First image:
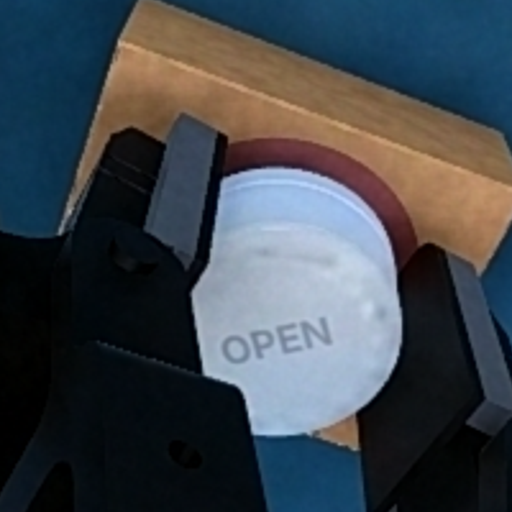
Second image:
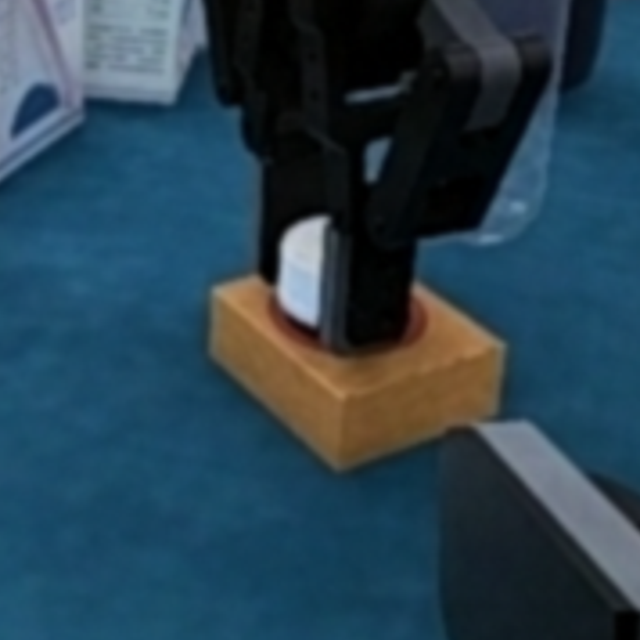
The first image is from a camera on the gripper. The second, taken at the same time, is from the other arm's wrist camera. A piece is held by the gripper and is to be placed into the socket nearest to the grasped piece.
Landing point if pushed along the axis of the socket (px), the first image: [277, 254]
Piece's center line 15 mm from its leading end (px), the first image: [275, 332]
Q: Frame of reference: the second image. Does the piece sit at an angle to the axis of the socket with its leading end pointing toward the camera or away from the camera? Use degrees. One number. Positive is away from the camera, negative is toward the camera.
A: 0
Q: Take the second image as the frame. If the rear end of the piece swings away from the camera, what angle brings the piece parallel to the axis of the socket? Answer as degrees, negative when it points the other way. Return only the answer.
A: 0
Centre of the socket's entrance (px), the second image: [346, 312]
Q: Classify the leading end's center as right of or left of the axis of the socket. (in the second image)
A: Left
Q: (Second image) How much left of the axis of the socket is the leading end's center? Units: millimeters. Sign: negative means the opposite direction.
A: 1.8
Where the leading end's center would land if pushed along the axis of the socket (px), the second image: [339, 316]
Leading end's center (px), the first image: [276, 275]
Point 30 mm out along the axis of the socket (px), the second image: [353, 216]
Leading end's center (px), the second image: [340, 297]
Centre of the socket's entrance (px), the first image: [274, 272]
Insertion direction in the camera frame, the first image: [0.03, -0.52, 0.85]
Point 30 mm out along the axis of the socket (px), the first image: [269, 394]
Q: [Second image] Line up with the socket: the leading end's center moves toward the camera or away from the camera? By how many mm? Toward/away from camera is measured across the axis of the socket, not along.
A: Away, 2.5 mm
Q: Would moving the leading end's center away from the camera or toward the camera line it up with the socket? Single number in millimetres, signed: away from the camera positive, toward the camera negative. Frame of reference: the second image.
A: 2.5
